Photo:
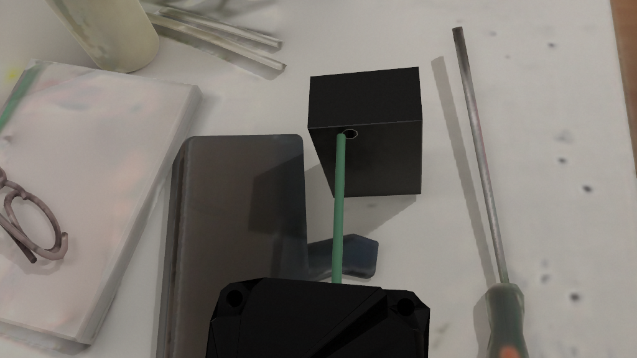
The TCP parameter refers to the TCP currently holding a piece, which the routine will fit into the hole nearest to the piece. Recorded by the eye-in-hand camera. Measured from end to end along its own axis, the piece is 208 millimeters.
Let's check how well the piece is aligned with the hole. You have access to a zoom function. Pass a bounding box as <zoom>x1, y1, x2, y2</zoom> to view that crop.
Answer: <zoom>290, 90, 390, 190</zoom>
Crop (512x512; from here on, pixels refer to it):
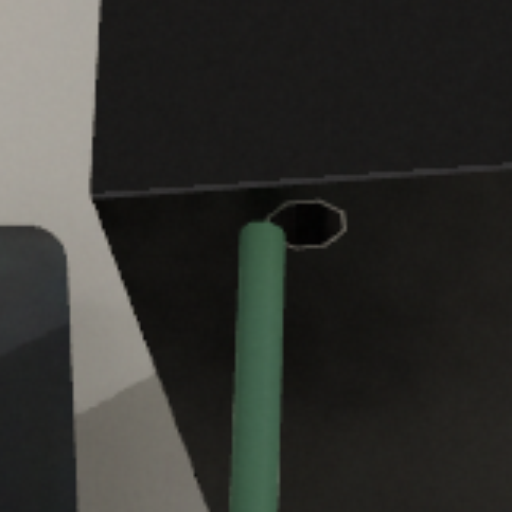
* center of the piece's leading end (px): (263, 234)
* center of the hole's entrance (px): (306, 225)
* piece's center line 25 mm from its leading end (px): (256, 449)
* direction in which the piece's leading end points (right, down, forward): [0.05, -0.87, 0.49]
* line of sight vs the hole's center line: 57.7°
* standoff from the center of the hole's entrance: 2.4 mm
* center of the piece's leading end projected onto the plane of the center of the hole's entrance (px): (263, 214)
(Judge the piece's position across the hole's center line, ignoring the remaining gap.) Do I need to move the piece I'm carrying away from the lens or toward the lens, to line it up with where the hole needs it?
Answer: I need to move it away from the lens.
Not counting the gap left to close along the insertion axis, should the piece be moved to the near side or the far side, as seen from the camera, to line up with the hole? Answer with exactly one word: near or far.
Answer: far
